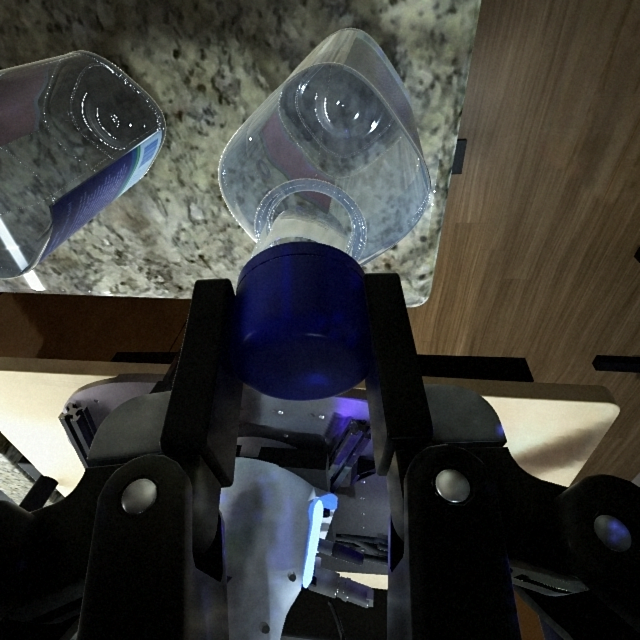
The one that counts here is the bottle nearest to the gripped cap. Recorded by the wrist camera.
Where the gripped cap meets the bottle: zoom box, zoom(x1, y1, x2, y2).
zoom(180, 200, 430, 450)
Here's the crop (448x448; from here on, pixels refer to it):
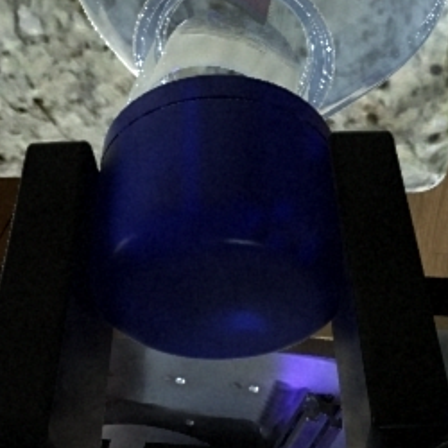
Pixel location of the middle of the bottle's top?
[212, 135]
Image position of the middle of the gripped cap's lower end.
[220, 163]
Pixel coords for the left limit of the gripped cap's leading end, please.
[102, 148]
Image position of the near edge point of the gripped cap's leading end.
[248, 74]
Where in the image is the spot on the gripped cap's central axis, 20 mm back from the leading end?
[221, 291]
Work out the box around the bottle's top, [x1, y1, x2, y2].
[123, 52, 303, 205]
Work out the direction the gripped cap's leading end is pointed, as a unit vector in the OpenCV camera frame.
[-0.03, -0.77, 0.63]
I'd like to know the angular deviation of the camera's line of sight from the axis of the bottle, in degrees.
36°
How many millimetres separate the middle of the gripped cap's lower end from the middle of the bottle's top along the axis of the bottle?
6.2 mm
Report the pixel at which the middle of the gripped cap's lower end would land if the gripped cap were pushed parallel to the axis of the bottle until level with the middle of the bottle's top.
[226, 137]
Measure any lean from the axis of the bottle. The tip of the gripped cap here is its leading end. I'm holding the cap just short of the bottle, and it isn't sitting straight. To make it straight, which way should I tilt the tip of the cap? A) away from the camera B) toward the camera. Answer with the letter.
A
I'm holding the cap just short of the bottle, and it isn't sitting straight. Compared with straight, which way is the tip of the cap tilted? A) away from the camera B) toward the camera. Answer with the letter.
B
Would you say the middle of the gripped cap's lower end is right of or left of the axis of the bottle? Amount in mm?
Right, 2.0 mm
